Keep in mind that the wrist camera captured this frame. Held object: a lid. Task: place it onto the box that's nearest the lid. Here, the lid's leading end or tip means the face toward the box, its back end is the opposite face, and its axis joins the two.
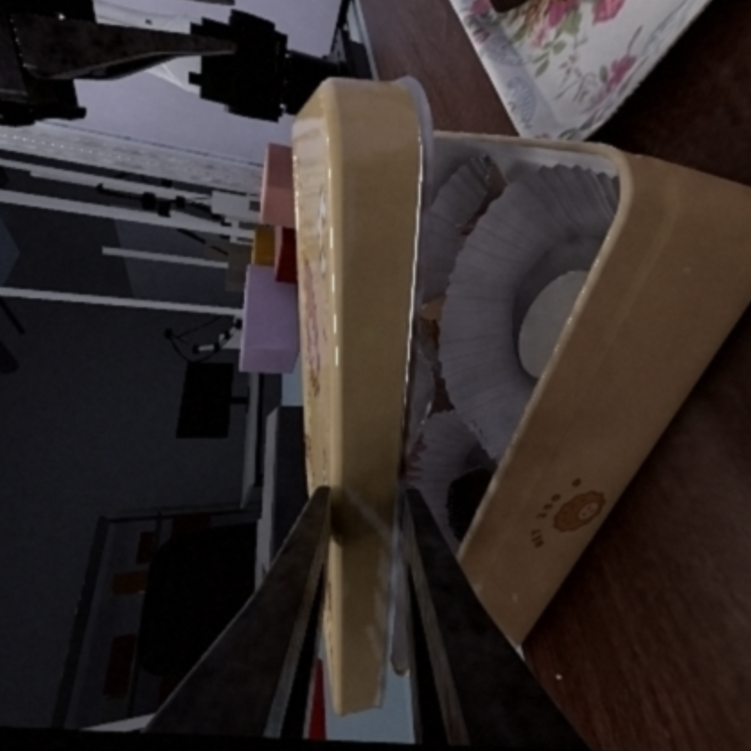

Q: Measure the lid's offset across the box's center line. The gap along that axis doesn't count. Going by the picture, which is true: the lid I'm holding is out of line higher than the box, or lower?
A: lower

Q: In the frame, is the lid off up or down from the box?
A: down

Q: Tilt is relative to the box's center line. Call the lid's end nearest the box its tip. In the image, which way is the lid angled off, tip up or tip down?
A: Tip up

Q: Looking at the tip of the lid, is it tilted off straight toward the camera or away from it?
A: Toward

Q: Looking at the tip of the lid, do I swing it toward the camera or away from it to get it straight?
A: Away

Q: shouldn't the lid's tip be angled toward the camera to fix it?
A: no
